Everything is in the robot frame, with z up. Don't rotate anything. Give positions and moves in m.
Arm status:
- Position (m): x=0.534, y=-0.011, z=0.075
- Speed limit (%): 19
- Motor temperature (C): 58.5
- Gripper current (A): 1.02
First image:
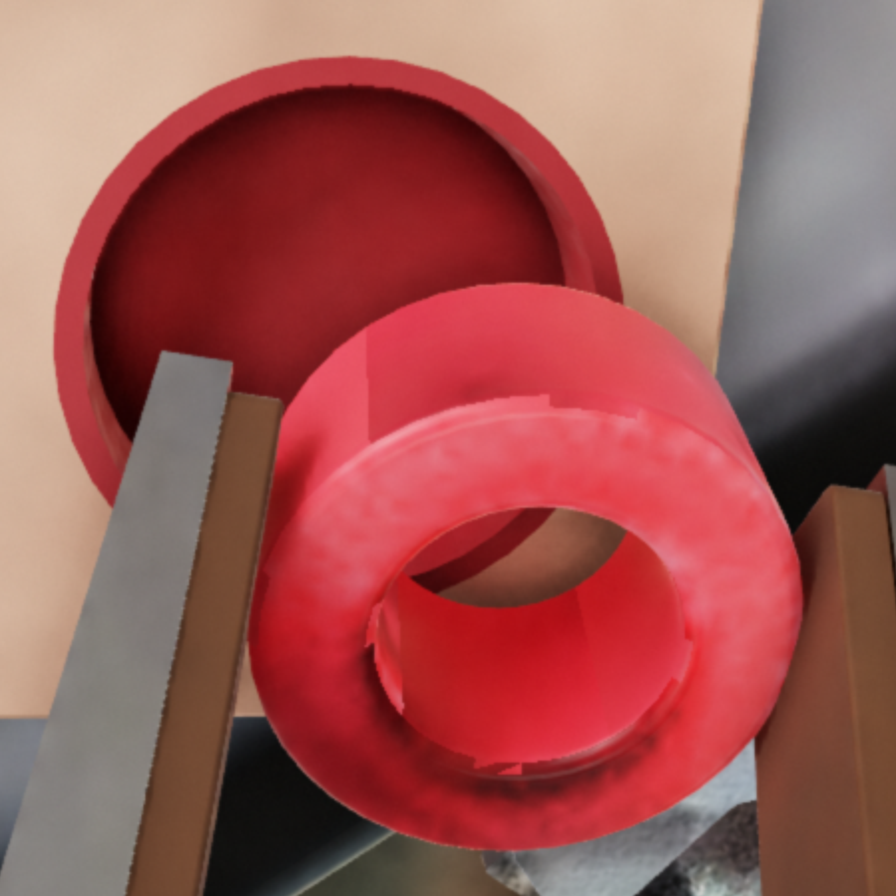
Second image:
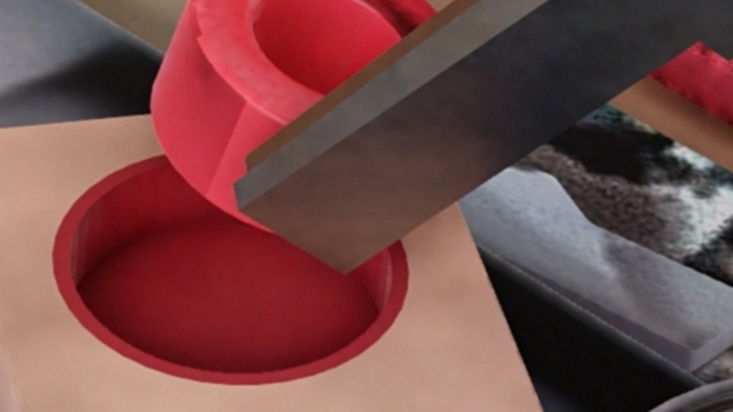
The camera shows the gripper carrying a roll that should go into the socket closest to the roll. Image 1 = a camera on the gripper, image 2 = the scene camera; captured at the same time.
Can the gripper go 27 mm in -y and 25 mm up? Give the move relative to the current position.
x=0.000, y=-0.027, z=0.025
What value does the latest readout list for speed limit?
19%
